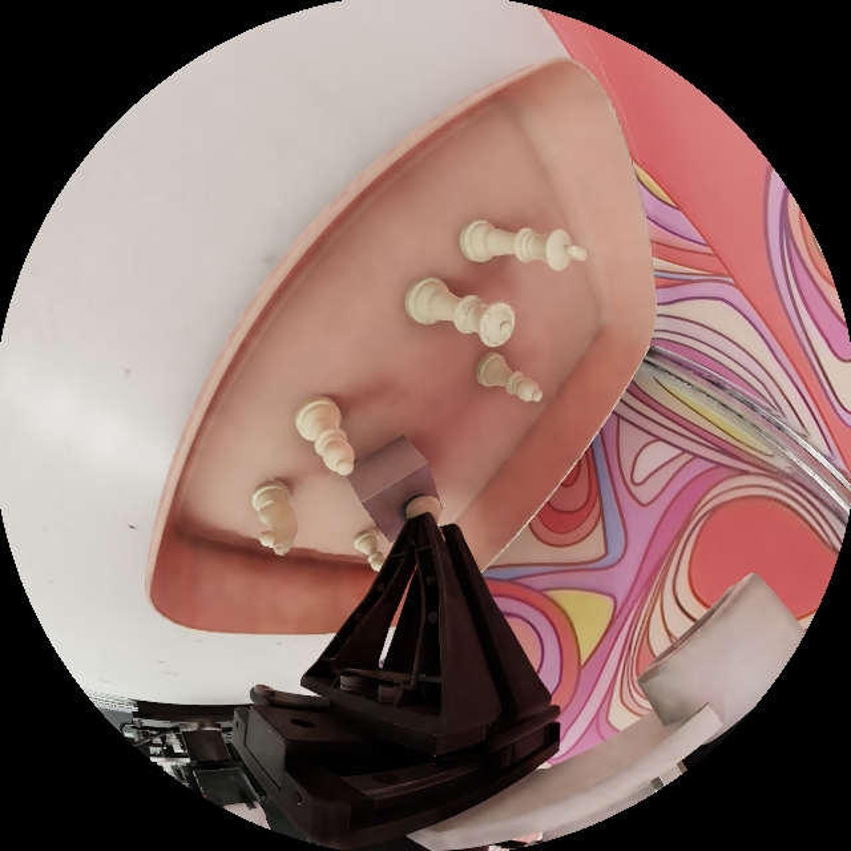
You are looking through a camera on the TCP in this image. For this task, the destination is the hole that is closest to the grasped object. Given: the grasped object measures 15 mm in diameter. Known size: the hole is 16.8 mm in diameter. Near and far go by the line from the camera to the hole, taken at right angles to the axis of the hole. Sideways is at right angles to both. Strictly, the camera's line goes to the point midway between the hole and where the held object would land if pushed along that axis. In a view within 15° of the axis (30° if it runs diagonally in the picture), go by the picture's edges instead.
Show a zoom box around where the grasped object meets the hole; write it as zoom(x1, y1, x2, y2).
zoom(320, 420, 460, 560)
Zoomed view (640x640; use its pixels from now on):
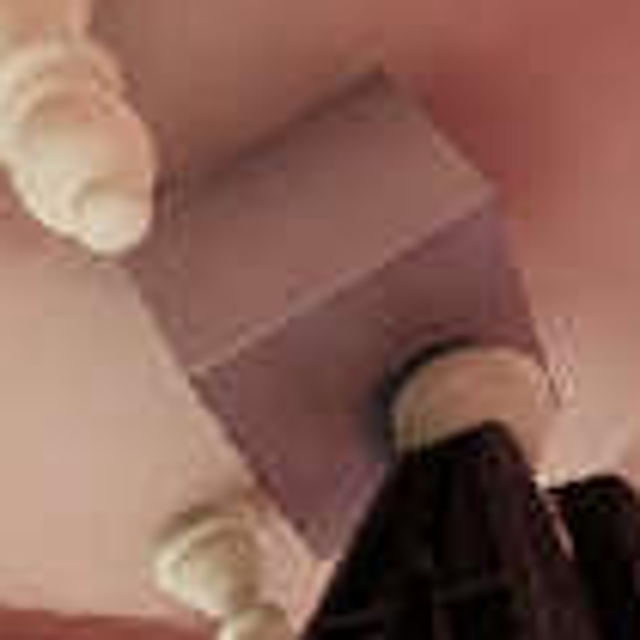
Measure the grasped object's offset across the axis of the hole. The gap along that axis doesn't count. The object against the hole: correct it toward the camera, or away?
away
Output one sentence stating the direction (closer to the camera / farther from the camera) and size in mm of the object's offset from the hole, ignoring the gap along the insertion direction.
The object is 3.7 mm closer to the camera.
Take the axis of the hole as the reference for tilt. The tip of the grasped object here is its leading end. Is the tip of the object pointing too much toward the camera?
No
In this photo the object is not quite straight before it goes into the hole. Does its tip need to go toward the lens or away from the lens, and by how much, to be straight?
Toward the lens, 12.6°
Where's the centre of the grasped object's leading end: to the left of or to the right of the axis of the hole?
Right
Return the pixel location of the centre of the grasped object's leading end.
(471, 404)
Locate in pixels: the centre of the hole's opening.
(430, 402)
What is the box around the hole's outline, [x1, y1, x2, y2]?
[356, 337, 502, 462]
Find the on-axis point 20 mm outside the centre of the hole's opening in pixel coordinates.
(541, 544)
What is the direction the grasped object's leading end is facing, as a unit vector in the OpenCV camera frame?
[-0.22, -0.48, 0.85]
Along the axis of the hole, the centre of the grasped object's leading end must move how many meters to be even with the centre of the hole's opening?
0.0054 m
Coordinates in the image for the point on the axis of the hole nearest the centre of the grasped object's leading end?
(458, 438)
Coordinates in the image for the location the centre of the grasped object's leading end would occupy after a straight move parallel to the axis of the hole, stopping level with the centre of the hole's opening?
(442, 367)
